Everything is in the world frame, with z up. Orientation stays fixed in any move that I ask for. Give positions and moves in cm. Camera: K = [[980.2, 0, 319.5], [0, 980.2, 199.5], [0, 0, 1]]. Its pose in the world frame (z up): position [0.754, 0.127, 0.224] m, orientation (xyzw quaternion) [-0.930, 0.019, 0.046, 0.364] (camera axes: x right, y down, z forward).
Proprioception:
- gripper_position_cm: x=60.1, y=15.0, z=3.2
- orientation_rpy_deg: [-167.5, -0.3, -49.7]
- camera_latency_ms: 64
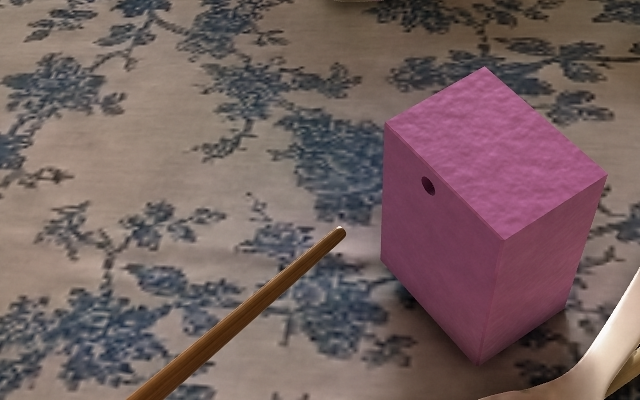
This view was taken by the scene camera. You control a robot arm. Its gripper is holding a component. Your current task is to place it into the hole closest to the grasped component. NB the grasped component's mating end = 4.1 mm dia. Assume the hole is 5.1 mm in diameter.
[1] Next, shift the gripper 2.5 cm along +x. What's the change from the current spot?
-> x=2.5, y=0.0, z=0.0
